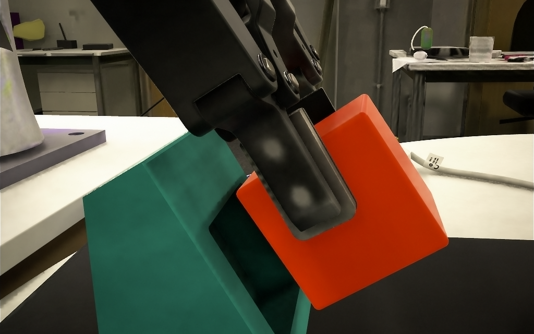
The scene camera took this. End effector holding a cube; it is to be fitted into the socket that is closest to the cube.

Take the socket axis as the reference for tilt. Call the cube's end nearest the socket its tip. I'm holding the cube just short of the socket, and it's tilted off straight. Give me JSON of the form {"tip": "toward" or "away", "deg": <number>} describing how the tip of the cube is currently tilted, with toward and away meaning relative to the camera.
{"tip": "away", "deg": 2}
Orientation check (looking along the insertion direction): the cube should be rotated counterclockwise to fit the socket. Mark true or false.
True
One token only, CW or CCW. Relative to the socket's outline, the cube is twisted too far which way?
CW
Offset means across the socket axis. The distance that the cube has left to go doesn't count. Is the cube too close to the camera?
No.
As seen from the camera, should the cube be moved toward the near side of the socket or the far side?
near
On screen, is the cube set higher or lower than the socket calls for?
higher
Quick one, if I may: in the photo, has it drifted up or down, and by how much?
Up, 6.0 mm
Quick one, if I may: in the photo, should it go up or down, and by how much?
Down, 6.0 mm
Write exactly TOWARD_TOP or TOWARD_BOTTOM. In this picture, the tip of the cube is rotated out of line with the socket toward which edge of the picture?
TOWARD_BOTTOM
